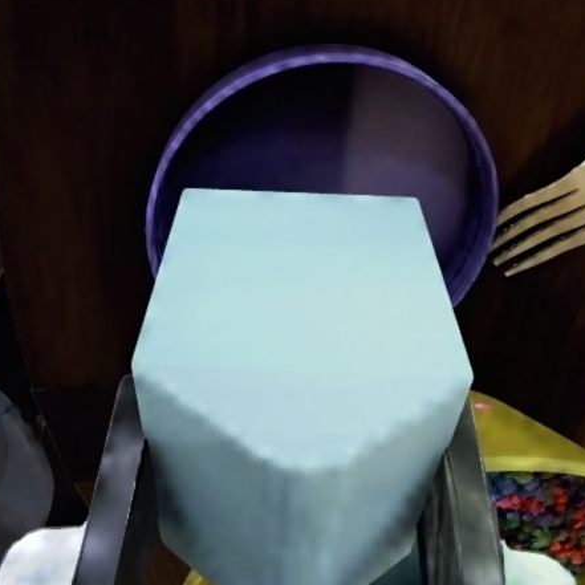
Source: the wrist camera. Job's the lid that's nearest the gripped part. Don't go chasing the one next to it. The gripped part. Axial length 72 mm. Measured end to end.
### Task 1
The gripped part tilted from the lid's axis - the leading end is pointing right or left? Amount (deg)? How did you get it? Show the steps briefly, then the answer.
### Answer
Leading end at [294, 286]
50 mm back along its center line: [291, 453]
If it were straight, that would be at [322, 441]
The difference has a component of 33.7 px left
At about 5.6 px/mm, that's 33.7 / 5.6 = 6.0 mm
Its tail end leans asin(6.0 / 50) = 7° that way, so its leading end points right
So: 7 degrees right

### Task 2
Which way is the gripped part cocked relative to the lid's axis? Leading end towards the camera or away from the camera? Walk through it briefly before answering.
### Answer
Leading end at [294, 286]
50 mm back along its center line: [291, 453]
If it were straight, that would be at [322, 441]
The difference has a component of 6.2 px away from the camera
At about 3.76 px/mm, that's 6.2 / 3.76 = 1.6 mm
Its tail end leans asin(1.6 / 50) = 2° that way, so its leading end points towards the camera
So: towards

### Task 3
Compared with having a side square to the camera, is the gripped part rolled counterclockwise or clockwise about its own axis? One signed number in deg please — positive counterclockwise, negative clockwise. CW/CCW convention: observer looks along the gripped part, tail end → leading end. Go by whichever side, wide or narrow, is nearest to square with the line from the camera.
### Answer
-2
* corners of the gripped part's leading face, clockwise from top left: [182, 184], [418, 195], [382, 366], [195, 357]
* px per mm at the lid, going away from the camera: 3.2
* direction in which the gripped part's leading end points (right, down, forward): [0.02, -0.66, 0.75]
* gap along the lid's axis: 19.2 mm
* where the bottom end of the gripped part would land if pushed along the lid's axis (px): [286, 246]
